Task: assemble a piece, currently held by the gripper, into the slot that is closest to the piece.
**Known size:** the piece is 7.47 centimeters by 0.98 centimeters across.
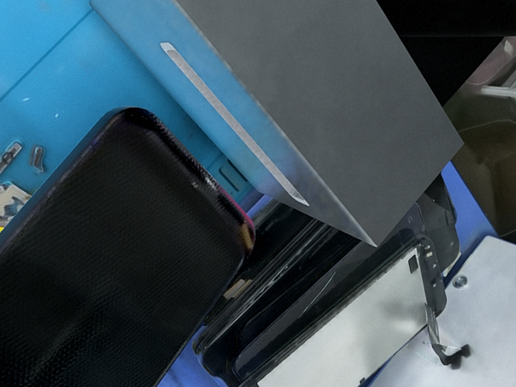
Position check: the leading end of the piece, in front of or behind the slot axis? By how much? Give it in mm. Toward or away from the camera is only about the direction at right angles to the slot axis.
In front, 9.3 mm
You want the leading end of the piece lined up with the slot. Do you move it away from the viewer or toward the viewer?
Away
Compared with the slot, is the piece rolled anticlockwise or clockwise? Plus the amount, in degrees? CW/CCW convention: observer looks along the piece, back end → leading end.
Clockwise, 8 degrees
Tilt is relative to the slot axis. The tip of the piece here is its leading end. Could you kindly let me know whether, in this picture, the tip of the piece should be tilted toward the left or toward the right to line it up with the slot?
The tip should be tilted toward the right.
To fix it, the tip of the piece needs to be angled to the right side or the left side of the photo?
It needs to be angled to the right side.
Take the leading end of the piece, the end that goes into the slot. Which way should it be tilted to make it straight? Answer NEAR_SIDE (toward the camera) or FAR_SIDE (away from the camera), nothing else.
NEAR_SIDE
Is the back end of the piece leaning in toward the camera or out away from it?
toward
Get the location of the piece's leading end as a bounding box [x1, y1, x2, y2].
[136, 103, 258, 225]
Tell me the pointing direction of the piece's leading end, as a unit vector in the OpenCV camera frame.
[0.59, -0.76, 0.28]
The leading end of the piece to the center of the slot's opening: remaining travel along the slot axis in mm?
20.7 mm
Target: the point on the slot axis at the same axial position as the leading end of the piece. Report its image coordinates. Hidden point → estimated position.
(200, 172)
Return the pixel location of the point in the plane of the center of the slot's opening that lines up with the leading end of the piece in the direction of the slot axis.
(243, 125)
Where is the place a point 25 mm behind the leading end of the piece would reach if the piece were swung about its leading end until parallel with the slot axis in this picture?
(150, 224)
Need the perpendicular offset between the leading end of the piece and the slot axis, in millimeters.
9.3 mm
